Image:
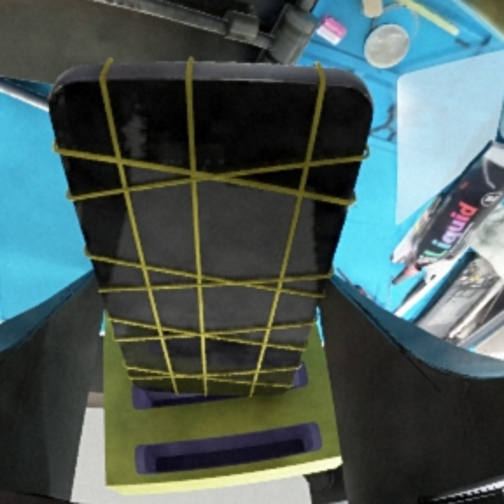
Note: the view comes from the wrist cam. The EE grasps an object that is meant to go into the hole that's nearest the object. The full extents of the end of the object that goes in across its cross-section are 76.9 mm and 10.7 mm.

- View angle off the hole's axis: 20 degrees
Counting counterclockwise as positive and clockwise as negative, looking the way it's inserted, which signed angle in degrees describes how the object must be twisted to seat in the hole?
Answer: 9°
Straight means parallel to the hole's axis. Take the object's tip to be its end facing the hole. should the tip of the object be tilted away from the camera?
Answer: yes
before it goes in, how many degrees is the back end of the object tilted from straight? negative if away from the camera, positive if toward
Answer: -2°
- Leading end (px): (211, 388)
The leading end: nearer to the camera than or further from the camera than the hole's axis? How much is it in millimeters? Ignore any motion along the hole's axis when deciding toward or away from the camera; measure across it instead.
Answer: Nearer, 1.1 mm
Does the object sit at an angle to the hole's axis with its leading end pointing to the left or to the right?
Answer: Left
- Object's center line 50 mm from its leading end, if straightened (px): (201, 345)
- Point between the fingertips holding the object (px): (210, 266)
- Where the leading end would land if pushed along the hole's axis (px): (211, 390)
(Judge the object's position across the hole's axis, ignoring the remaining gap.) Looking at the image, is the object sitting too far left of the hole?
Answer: Yes
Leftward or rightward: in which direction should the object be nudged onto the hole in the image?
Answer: Rightward
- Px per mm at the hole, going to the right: 2.0
